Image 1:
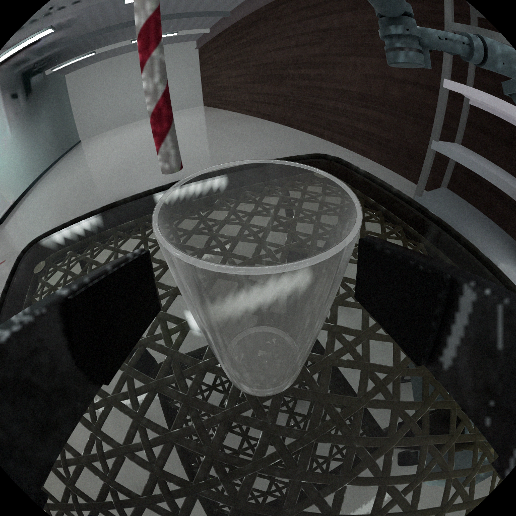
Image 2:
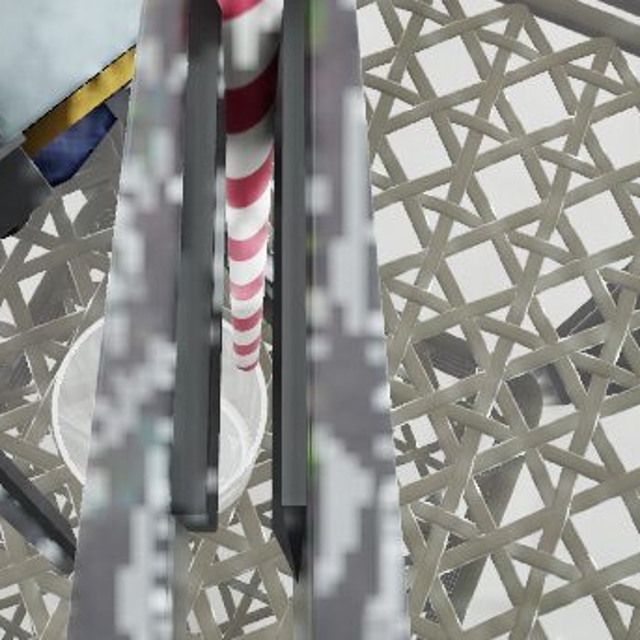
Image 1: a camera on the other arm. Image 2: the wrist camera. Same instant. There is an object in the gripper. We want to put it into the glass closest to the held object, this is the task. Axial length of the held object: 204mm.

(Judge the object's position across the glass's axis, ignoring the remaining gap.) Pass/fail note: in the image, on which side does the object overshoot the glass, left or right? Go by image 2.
Right
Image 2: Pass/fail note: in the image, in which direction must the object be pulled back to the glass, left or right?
Left
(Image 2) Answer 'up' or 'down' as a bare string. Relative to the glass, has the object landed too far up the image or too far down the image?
up
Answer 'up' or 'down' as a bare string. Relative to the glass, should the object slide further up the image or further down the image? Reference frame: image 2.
down
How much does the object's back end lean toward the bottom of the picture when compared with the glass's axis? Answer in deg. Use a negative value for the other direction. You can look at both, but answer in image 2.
-1
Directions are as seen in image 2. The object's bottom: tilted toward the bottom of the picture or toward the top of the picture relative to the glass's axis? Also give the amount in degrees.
Down, 1 degree
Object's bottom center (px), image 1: [172, 169]
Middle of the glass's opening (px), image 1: [256, 193]
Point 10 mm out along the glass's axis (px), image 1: [254, 158]
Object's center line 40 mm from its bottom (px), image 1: [149, 38]
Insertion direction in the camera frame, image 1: [0.03, 0.72, 0.69]
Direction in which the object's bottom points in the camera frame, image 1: [0.04, 0.71, 0.70]
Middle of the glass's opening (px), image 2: [159, 403]
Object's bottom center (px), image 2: [246, 359]
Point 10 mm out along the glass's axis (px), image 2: [155, 397]
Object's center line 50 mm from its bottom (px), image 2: [246, 306]
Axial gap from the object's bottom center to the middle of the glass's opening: 6.5 mm
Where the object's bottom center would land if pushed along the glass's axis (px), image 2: [246, 364]
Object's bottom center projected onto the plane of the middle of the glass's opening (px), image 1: [176, 188]
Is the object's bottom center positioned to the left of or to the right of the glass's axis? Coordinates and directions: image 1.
Left
